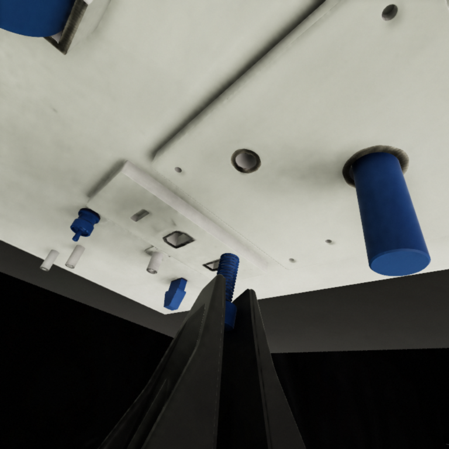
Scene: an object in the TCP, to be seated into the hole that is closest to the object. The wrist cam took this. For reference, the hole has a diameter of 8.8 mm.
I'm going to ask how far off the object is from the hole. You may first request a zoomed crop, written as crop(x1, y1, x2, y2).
crop(150, 140, 320, 310)
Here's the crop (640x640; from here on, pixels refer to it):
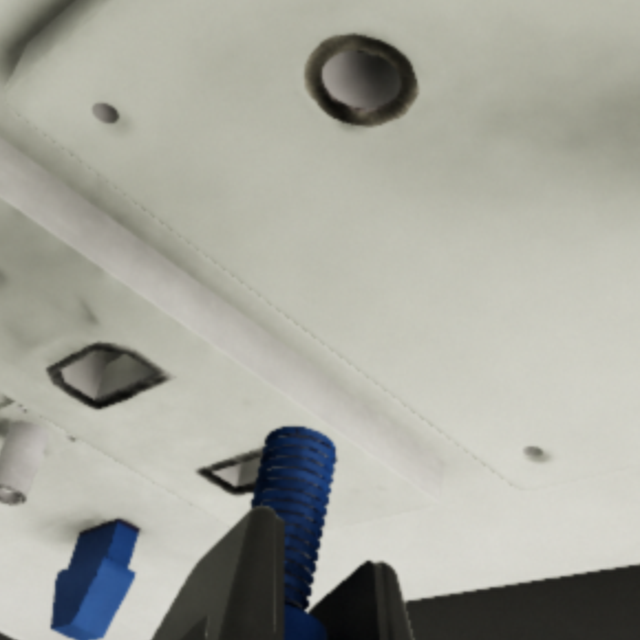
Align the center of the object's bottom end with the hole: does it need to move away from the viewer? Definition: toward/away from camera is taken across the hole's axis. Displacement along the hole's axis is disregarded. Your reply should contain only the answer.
no
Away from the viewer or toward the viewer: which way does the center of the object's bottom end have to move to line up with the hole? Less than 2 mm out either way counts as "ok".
toward
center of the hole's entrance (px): (360, 82)
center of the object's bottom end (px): (301, 445)
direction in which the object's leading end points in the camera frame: [0.19, -0.79, 0.58]
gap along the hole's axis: 34 mm
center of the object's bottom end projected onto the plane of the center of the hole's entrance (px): (350, 216)
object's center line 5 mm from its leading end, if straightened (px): (293, 486)
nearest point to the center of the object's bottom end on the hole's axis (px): (304, 328)
